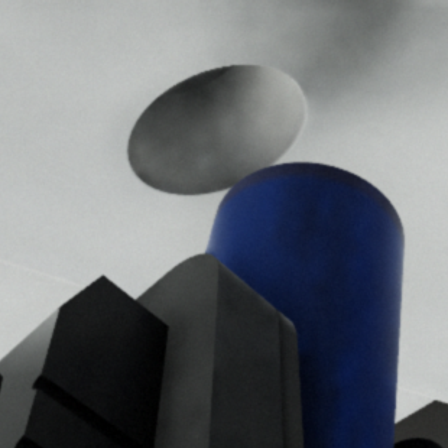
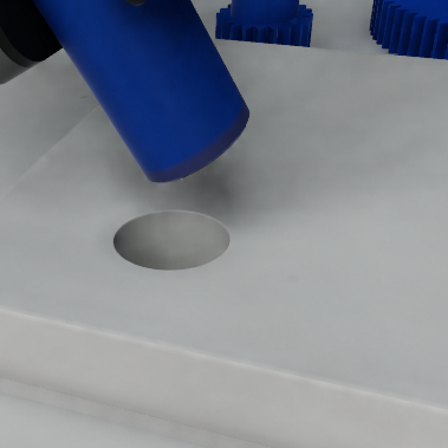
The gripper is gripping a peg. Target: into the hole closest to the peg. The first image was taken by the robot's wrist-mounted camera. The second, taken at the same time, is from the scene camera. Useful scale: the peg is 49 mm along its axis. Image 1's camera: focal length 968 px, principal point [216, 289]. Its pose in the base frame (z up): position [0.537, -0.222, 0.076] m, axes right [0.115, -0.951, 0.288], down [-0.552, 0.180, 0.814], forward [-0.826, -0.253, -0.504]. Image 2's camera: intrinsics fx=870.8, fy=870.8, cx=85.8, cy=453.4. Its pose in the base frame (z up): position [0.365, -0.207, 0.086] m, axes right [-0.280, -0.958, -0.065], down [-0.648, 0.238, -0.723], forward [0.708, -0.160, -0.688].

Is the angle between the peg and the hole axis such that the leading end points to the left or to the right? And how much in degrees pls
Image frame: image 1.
21.1 deg right
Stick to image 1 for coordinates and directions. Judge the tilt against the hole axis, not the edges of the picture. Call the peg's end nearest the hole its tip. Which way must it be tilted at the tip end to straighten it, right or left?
left
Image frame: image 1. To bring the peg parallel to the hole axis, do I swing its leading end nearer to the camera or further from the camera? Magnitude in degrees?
22.0 deg nearer
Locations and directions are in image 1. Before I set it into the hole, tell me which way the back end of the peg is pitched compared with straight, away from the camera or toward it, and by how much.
Toward the camera by 22.0°
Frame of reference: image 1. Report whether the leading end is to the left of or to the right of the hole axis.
right
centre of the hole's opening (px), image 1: [218, 135]
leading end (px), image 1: [308, 235]
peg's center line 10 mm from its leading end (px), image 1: [294, 319]
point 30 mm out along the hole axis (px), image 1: [333, 426]
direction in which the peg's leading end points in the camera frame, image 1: [0.17, -0.69, 0.71]
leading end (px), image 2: [197, 145]
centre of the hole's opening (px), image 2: [171, 238]
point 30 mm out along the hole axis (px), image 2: [172, 19]
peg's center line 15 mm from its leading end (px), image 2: [140, 49]
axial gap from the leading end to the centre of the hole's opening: 13.0 mm
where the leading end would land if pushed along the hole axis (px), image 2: [195, 230]
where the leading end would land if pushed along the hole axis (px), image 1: [260, 124]
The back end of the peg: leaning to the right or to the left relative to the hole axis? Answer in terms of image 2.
left
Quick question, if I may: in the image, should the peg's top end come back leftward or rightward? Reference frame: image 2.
It should come back 30.1° rightward.
